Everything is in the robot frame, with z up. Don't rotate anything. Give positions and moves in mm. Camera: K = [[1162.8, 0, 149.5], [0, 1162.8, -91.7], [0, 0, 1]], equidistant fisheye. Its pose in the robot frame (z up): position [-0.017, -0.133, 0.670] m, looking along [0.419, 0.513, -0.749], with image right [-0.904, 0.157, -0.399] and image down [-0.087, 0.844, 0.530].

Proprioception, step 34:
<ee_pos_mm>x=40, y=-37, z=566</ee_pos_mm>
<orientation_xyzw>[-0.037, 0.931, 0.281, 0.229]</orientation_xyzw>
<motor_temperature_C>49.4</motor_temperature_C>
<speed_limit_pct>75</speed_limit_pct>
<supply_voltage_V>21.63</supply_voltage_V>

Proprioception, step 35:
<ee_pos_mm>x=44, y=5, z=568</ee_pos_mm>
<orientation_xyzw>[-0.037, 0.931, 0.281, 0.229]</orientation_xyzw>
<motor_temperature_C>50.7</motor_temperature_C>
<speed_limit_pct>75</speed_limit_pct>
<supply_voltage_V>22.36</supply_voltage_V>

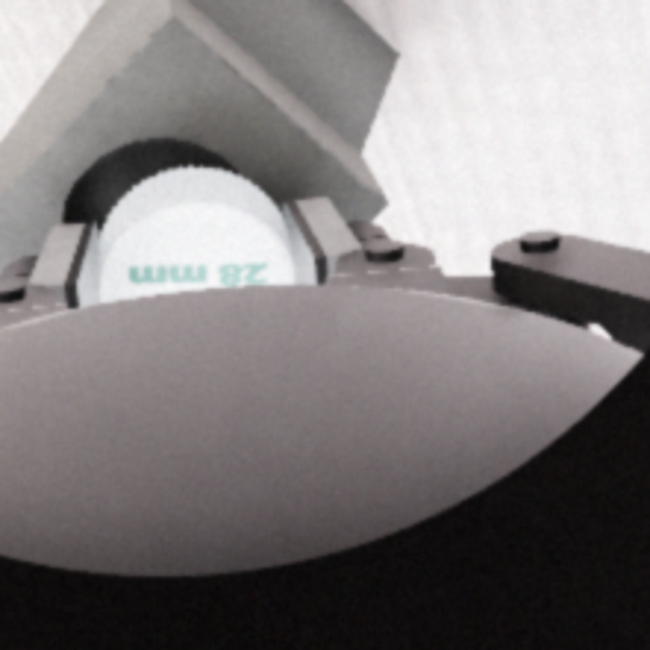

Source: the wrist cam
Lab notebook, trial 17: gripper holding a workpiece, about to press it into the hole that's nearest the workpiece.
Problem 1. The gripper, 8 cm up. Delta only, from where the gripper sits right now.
x=0, y=0, z=80
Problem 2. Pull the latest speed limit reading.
75%
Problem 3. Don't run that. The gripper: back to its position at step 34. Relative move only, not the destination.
x=-4, y=-42, z=-2
